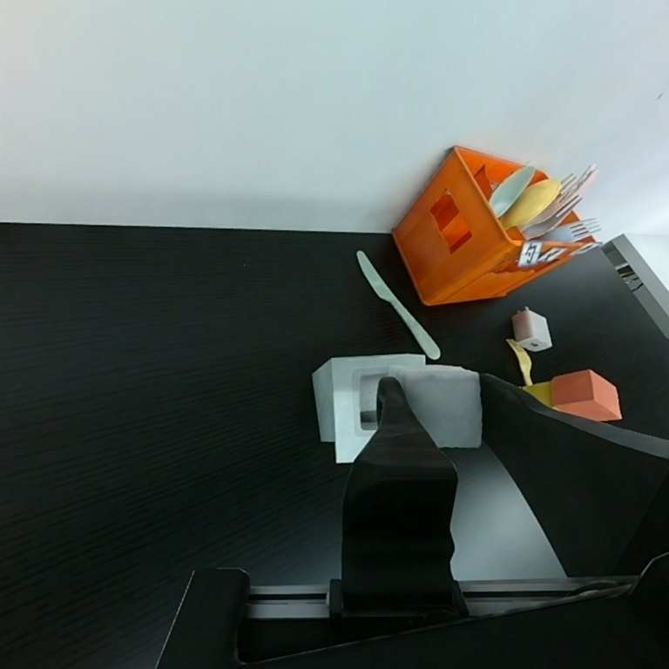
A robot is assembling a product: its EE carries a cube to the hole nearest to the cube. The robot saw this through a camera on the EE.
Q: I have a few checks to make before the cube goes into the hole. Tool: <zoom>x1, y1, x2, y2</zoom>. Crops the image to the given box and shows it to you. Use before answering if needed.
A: <zoom>330, 310, 480, 460</zoom>
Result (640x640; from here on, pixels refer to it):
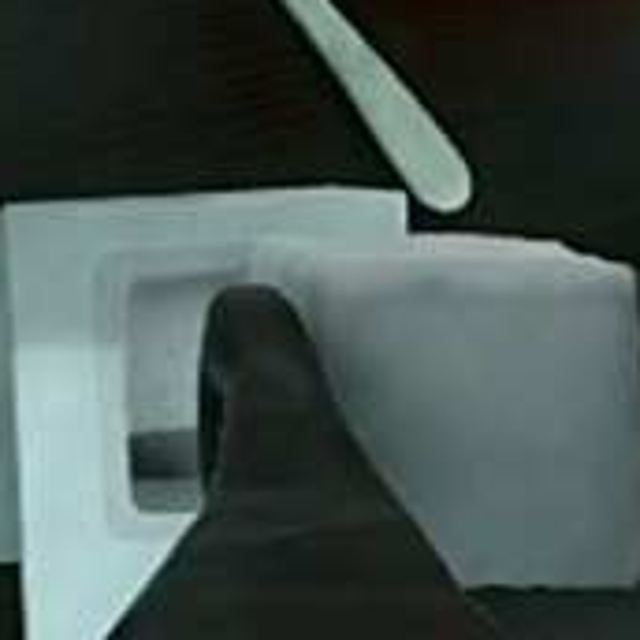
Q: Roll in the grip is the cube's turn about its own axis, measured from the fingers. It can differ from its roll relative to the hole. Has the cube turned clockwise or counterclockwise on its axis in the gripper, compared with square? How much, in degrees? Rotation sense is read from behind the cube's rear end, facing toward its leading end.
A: 1° clockwise
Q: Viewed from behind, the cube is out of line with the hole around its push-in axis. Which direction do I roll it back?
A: Counterclockwise
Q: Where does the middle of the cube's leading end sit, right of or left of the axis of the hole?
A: right
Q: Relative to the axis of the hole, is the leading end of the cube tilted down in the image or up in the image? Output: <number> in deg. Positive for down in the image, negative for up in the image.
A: 0
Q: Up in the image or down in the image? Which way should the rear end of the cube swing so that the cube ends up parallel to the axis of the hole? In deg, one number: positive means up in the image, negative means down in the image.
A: 0
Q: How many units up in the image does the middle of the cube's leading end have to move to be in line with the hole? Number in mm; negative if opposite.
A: -9
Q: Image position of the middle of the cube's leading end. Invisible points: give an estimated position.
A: (379, 367)
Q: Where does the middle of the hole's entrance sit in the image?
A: (245, 389)
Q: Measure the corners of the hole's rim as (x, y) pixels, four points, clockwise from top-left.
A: (116, 275), (357, 262), (375, 505), (130, 518)
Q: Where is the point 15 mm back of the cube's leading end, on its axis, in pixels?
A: (426, 394)
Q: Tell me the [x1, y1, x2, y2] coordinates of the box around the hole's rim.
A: [116, 262, 375, 518]
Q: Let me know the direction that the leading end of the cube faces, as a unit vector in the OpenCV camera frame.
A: [0.01, 0.07, 1.00]
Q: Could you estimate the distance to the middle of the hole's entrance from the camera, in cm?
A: 16.5 cm
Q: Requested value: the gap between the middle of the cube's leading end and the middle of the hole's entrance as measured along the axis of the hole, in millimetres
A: 29
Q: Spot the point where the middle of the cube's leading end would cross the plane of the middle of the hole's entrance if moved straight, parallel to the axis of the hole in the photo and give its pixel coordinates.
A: (310, 329)
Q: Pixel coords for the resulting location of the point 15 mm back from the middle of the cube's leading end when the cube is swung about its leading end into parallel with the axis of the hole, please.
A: (428, 395)
